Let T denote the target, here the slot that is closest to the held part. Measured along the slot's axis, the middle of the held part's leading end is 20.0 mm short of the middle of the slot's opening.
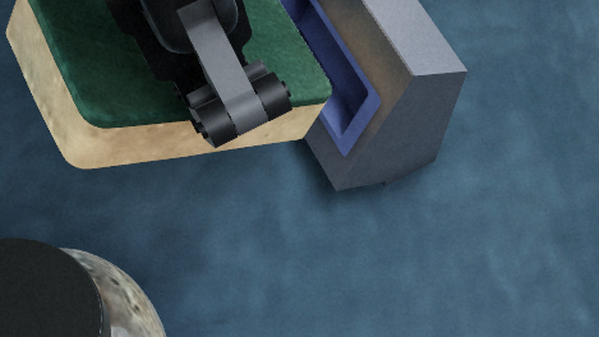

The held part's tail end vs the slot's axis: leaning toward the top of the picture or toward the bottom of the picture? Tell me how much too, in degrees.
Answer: up, 0.5°

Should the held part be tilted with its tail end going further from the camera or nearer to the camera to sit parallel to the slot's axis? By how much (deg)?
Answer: further, 2.8°
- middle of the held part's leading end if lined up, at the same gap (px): (280, 59)

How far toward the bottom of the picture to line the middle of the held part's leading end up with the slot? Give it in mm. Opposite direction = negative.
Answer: 1.4

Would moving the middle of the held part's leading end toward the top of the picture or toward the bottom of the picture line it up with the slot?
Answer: down

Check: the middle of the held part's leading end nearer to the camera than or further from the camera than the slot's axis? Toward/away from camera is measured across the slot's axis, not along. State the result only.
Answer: nearer

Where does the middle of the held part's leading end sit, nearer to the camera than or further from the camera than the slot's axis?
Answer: nearer
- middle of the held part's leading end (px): (287, 56)
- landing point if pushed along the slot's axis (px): (323, 54)
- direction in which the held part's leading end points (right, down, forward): [0.71, -0.18, 0.68]
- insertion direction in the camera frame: [0.74, -0.18, 0.65]
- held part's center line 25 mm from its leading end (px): (240, 58)
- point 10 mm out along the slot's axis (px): (299, 58)
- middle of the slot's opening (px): (316, 57)
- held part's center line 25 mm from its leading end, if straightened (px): (239, 59)
